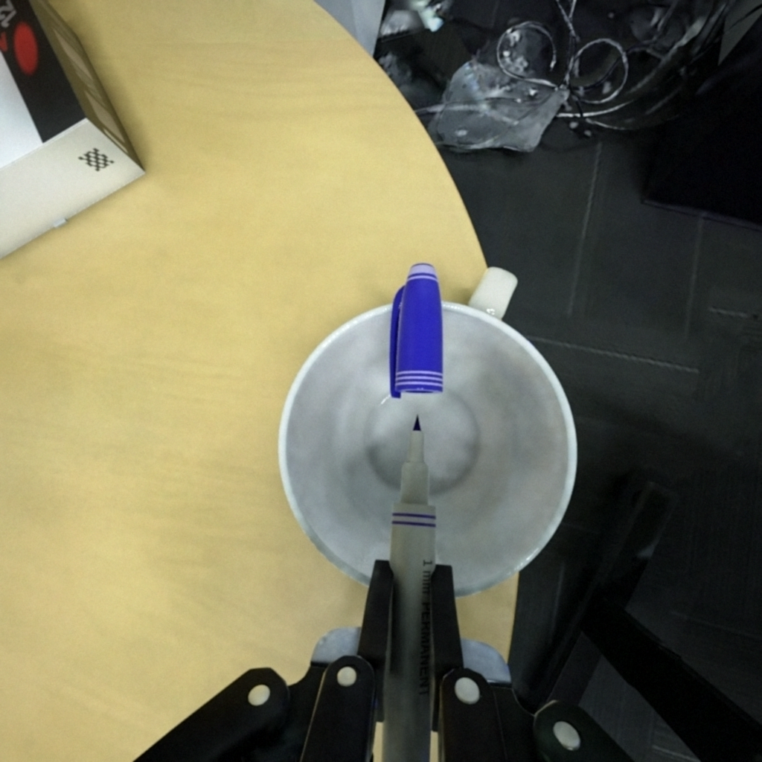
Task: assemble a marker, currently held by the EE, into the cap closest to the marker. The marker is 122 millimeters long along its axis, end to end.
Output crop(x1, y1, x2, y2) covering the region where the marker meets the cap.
crop(340, 360, 470, 490)
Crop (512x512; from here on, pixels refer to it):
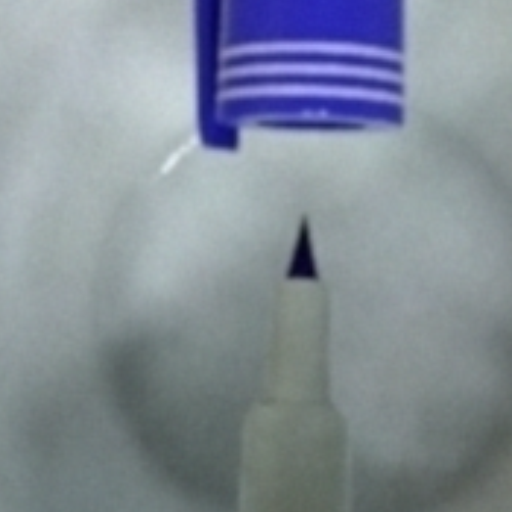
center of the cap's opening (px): [310, 124]
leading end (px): [304, 209]
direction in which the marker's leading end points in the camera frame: [0.07, -0.92, 0.38]
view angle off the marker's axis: 72°
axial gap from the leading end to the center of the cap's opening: 7.9 mm
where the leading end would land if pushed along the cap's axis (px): [306, 130]
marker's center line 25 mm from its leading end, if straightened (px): [298, 463]
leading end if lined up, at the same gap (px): [308, 206]
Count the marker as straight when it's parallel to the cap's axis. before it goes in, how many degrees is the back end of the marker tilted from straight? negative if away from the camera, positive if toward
+16°
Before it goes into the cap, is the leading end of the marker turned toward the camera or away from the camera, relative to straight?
away
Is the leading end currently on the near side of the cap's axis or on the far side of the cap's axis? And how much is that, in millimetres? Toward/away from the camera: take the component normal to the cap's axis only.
Hard to tell from this view: somewhere between 2.0 mm to the near side and 11.0 mm to the far side. I'd look again from closer, or from another side.
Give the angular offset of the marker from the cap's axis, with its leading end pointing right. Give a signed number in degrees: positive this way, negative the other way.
0
